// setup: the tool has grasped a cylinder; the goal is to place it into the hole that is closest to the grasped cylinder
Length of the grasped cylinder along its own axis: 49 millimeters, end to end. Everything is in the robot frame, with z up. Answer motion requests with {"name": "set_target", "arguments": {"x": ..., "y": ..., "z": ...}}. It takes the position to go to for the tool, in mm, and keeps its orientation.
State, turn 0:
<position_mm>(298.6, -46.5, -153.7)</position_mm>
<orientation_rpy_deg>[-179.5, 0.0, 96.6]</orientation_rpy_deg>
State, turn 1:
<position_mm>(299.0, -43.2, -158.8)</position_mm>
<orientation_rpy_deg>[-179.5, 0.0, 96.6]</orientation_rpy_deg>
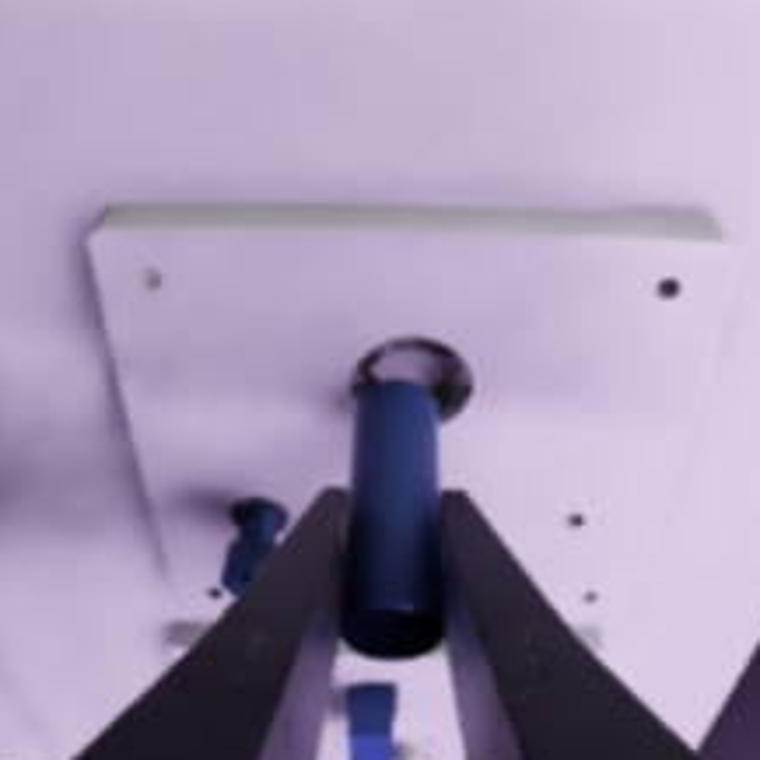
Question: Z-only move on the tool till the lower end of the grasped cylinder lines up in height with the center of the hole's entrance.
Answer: {"name": "set_target", "arguments": {"x": 299.0, "y": -43.2, "z": -161.5}}
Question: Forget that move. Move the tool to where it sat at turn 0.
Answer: {"name": "set_target", "arguments": {"x": 298.6, "y": -46.5, "z": -153.7}}
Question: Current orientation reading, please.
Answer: [-179.5, 0.0, 96.6]
